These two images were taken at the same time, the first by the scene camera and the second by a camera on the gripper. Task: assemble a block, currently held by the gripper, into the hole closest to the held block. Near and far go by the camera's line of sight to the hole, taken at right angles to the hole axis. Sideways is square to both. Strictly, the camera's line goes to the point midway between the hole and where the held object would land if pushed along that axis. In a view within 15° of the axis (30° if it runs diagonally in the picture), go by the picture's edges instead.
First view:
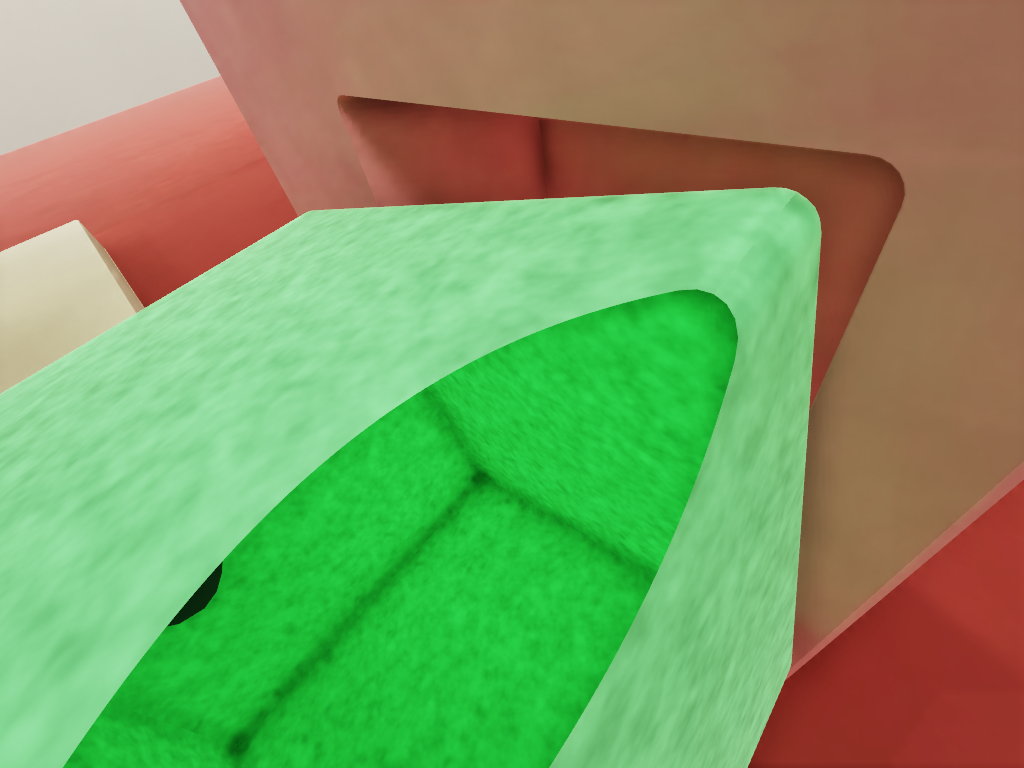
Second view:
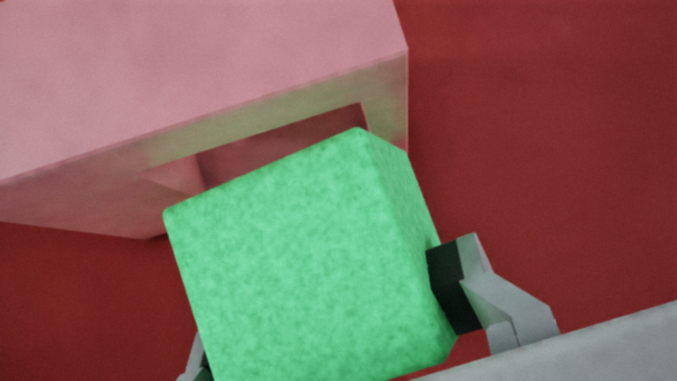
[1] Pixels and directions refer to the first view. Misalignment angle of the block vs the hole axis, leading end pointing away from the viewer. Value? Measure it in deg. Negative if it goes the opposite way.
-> +1

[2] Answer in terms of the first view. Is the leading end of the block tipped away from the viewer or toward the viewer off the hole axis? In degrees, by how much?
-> Away, 1°

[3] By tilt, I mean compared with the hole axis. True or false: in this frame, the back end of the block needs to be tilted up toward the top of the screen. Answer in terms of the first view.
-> True

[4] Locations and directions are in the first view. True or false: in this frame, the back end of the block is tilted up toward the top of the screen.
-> False

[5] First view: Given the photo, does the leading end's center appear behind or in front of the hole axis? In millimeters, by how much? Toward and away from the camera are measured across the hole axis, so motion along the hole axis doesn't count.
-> In front, 0.3 mm

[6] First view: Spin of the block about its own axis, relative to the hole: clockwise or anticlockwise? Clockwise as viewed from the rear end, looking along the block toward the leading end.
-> Anticlockwise

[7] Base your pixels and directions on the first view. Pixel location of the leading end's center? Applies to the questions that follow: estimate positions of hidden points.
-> (545, 420)

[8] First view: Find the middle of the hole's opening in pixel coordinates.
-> (543, 360)

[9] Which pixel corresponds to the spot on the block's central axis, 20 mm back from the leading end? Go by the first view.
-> (427, 551)

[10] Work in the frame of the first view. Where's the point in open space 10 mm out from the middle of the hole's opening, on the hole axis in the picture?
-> (488, 409)

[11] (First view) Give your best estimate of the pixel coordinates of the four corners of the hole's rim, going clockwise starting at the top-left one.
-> (332, 94), (922, 160), (726, 592), (459, 404)

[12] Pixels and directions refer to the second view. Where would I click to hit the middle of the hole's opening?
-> (271, 160)

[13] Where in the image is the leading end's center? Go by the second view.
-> (295, 175)

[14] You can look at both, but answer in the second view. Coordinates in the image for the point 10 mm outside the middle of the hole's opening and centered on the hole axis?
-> (281, 193)

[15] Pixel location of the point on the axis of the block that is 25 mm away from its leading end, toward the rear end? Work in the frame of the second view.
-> (324, 258)

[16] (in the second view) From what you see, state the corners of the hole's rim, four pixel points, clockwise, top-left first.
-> (131, 173), (361, 100), (374, 149), (208, 201)

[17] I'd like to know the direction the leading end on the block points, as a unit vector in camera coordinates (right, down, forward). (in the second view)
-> [-0.34, -0.93, 0.14]

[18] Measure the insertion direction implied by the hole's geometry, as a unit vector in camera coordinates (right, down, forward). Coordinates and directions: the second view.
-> [-0.28, -0.95, 0.16]

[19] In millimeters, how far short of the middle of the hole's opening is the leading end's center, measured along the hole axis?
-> 5.7 mm

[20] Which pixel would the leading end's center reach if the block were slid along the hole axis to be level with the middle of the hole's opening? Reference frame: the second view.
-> (290, 157)

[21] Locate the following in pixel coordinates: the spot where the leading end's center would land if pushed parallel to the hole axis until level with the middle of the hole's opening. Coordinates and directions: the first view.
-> (574, 392)

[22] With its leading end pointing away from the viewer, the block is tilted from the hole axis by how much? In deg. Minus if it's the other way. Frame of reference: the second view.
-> -1
